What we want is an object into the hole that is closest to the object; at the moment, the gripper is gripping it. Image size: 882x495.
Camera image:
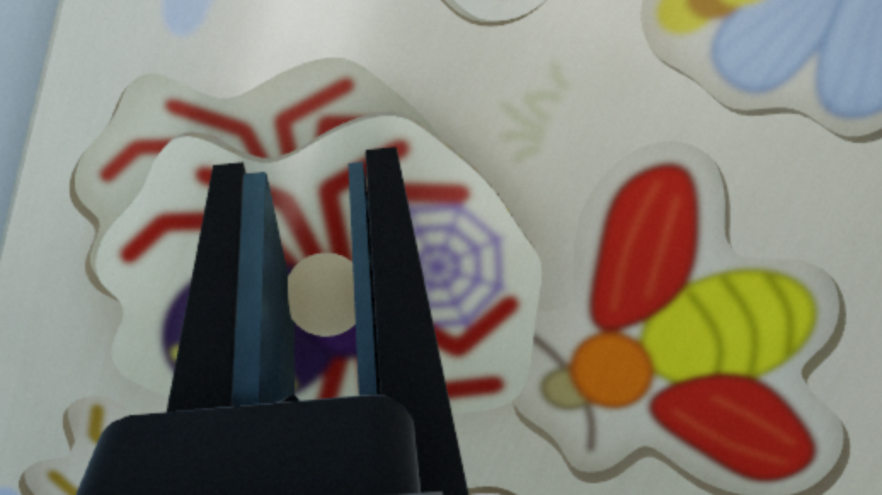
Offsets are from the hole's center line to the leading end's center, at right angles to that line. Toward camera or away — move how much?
2.1 mm toward the camera.

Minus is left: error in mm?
10.1 mm

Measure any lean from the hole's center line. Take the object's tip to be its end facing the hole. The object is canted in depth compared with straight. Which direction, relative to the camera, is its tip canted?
Away from the camera

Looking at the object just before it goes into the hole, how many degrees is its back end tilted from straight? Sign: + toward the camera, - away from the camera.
+6°

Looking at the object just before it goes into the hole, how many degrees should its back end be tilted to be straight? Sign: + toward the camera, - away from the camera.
-6°
